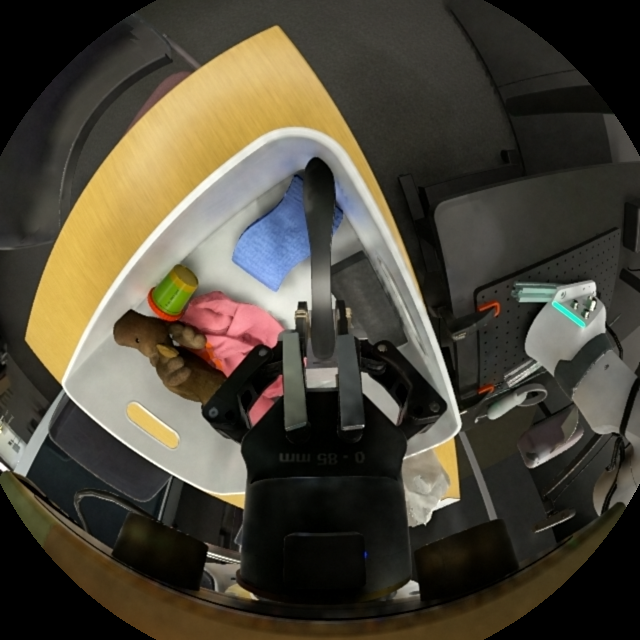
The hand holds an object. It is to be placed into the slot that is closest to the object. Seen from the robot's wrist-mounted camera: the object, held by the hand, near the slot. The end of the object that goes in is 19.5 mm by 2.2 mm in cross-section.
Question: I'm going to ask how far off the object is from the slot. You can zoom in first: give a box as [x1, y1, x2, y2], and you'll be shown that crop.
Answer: [290, 290, 390, 390]
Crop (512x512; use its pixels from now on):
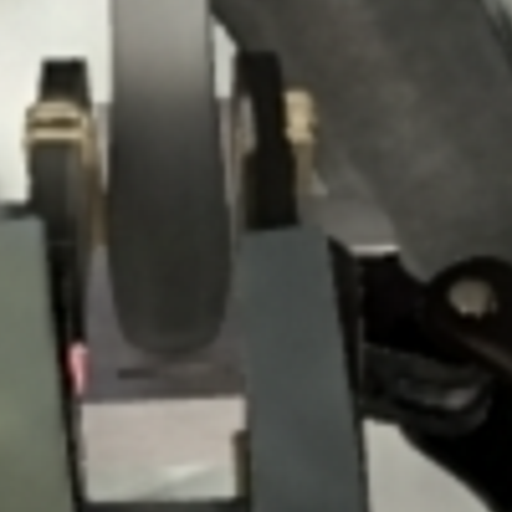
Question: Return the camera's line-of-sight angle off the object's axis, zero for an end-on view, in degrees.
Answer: 42
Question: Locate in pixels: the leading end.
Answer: (171, 350)
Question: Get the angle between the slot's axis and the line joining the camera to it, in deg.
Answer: 48
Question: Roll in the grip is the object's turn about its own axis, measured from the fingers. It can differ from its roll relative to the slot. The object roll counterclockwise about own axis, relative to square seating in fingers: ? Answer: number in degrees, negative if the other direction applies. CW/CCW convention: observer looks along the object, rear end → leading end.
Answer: 0
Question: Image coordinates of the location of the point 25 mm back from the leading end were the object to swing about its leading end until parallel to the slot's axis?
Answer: (165, 238)
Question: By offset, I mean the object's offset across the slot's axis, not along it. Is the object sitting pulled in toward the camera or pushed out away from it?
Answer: Pushed out away from the camera, 3.3 mm.
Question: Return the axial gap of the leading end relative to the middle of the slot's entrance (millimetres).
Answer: 2.2
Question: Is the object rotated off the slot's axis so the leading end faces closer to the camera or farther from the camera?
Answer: farther
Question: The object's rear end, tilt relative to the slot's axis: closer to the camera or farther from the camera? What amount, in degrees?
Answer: 6 degrees closer
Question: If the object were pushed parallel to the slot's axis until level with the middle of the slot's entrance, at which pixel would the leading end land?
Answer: (172, 359)
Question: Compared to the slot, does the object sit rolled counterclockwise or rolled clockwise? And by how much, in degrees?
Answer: 1 degree clockwise
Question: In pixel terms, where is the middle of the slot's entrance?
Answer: (174, 371)
